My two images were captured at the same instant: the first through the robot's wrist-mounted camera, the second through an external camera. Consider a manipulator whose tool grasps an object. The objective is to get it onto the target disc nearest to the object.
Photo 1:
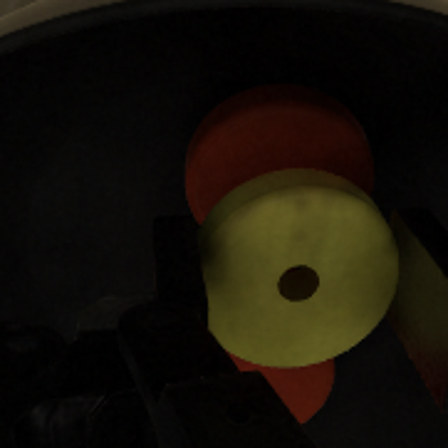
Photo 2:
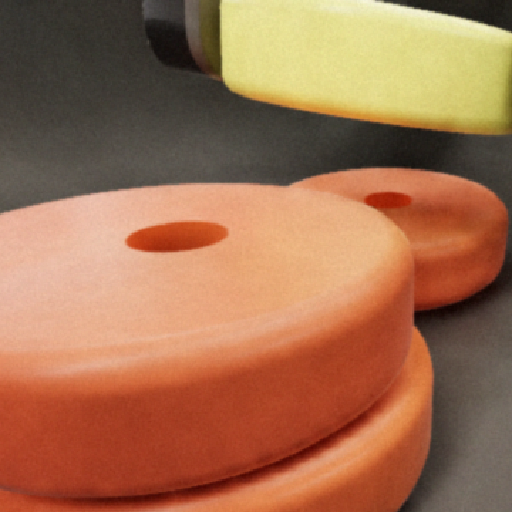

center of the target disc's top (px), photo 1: (282, 188)
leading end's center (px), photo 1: (289, 257)
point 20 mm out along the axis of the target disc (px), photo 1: (292, 250)
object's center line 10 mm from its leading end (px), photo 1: (299, 284)
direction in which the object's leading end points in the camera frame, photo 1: [-0.04, -0.35, 0.93]
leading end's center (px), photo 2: (378, 112)
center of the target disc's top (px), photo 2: (388, 196)
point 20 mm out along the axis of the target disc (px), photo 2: (387, 48)
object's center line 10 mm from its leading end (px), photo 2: (386, 23)
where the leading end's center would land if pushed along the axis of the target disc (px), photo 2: (380, 211)
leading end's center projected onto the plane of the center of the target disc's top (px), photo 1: (283, 217)

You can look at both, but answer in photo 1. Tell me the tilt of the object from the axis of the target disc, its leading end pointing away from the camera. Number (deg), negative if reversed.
7

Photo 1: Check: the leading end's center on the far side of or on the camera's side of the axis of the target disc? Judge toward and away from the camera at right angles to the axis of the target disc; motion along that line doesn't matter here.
far side
